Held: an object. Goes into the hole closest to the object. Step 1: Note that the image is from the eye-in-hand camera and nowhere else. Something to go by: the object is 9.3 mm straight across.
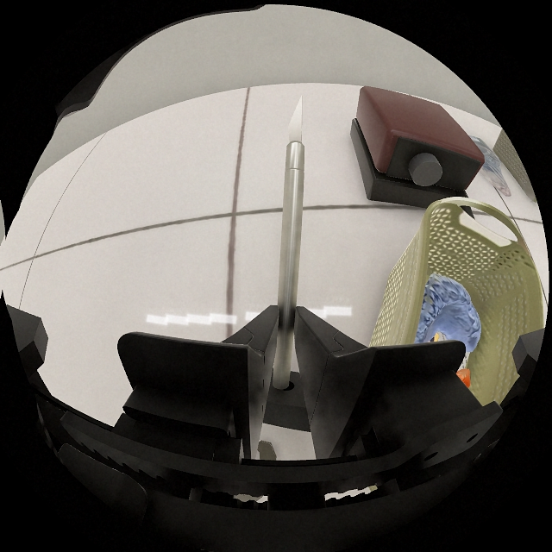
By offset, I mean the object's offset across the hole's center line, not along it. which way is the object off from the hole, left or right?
left

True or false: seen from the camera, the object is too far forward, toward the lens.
True
